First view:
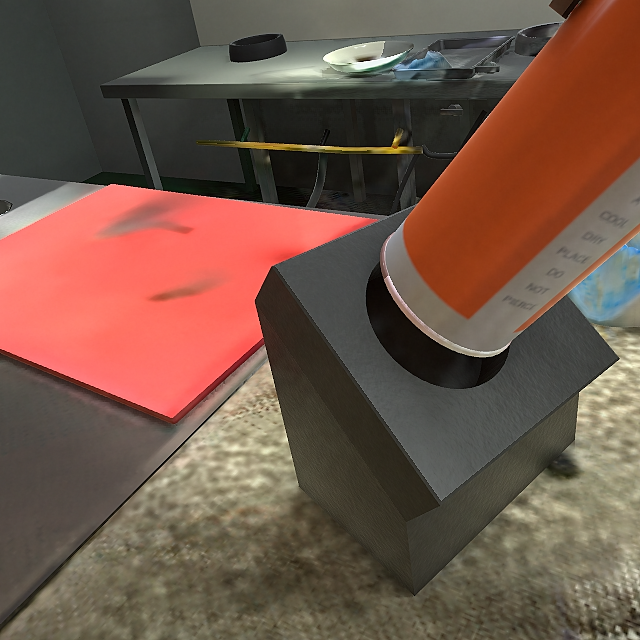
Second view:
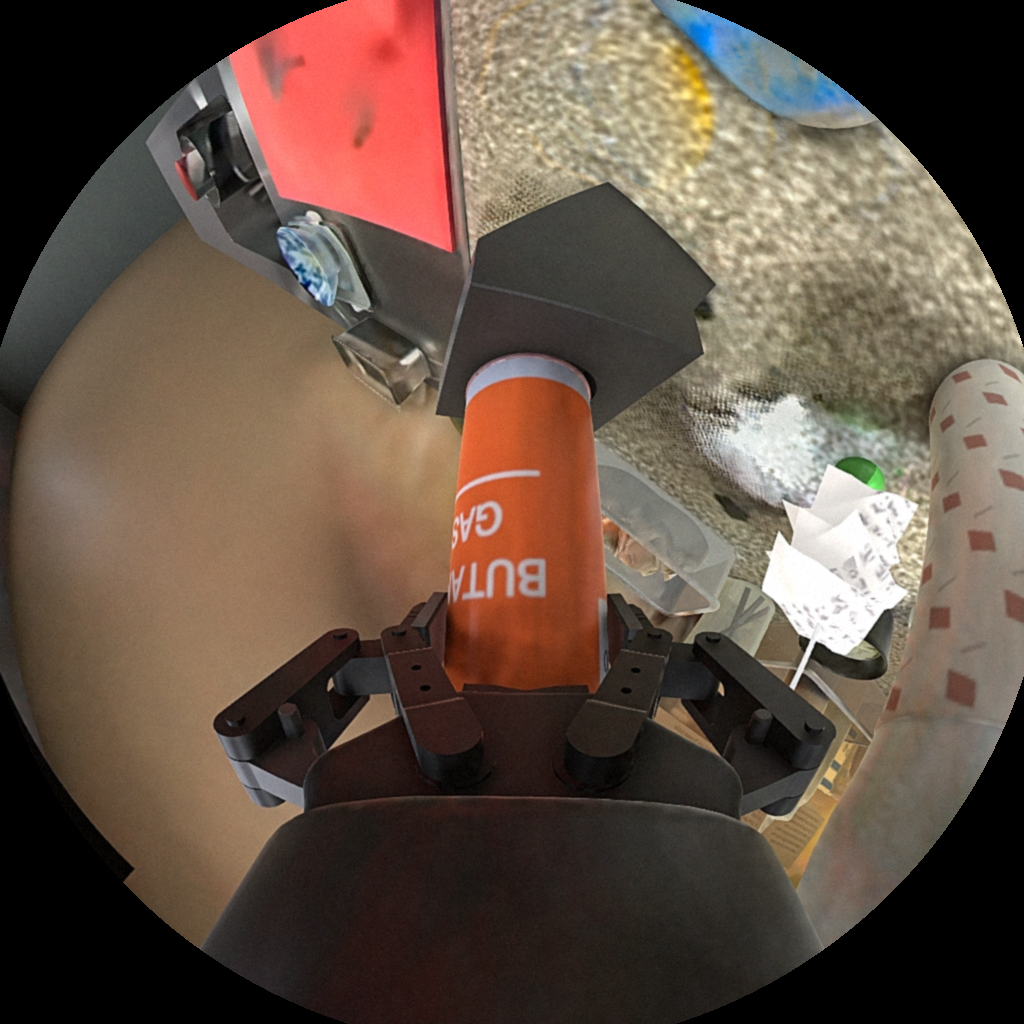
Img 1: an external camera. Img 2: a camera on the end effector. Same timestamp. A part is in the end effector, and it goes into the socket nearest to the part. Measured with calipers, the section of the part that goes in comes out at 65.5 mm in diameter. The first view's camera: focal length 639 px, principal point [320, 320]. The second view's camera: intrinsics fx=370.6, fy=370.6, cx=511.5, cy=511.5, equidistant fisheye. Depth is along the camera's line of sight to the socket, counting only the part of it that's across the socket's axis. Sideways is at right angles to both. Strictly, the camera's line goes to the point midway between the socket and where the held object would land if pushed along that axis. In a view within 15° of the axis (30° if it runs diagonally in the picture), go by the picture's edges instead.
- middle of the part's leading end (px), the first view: [446, 291]
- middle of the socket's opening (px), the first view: [440, 314]
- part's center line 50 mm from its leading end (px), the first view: [529, 206]
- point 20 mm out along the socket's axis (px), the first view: [464, 289]
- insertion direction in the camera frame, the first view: [-0.33, 0.47, 0.82]
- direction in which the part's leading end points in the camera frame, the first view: [-0.47, 0.59, 0.66]
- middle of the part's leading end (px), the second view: [528, 397]
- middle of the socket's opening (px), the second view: [535, 389]
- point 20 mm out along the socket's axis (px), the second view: [534, 422]
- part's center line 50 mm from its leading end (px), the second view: [528, 479]
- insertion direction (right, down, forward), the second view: [0.04, -0.98, 0.18]
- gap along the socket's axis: 7.6 mm
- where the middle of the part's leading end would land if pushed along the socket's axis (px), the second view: [528, 385]
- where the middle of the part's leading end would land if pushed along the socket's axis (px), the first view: [437, 300]
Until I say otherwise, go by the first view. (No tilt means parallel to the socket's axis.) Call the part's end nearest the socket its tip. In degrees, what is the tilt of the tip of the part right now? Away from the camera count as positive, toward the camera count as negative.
-13.7°
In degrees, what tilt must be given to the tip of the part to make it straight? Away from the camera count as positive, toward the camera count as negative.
+13.7°
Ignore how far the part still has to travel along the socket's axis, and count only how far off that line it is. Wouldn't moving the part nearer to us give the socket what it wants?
Yes
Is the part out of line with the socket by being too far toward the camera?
No
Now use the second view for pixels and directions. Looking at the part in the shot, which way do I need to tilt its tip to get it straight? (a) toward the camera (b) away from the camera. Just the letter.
a
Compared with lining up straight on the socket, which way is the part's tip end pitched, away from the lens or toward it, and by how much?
Away from the lens, 13.7°
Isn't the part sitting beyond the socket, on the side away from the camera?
No
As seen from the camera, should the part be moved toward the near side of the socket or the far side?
far
